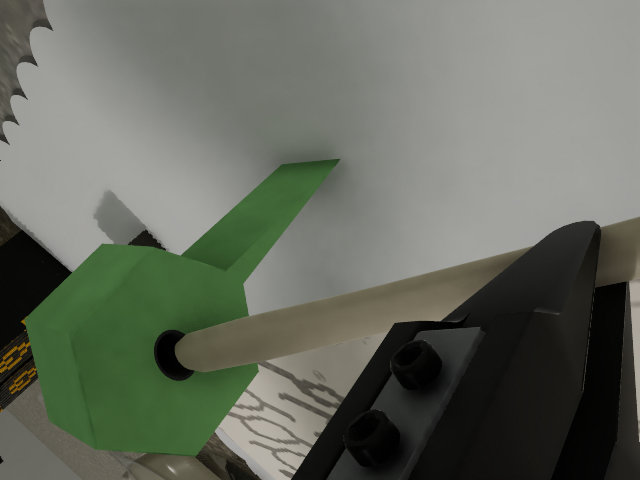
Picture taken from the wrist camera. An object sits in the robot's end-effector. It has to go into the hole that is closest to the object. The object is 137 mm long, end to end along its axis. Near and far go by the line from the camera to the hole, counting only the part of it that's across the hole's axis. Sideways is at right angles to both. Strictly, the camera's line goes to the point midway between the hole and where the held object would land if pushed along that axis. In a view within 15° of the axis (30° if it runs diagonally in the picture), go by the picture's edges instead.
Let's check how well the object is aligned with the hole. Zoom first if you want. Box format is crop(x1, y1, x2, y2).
crop(120, 300, 300, 480)
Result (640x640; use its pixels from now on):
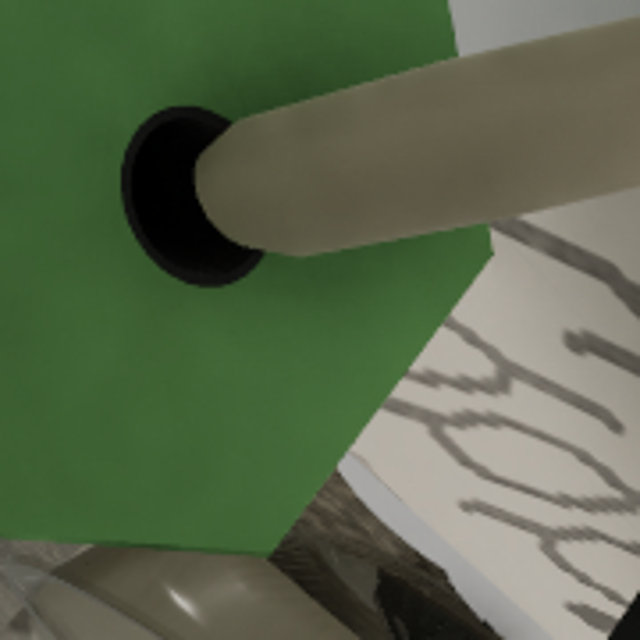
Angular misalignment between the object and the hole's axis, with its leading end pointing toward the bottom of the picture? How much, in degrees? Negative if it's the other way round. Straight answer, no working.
17
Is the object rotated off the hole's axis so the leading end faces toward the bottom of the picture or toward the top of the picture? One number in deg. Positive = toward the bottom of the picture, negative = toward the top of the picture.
17
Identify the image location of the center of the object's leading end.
(229, 198)
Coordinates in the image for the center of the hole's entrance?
(199, 197)
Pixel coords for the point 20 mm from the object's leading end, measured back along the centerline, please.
(403, 156)
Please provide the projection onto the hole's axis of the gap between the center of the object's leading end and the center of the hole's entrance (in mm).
3.9
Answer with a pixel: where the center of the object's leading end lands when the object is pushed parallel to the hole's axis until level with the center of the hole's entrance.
(201, 190)
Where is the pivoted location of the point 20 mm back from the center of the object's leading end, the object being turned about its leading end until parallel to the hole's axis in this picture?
(388, 245)
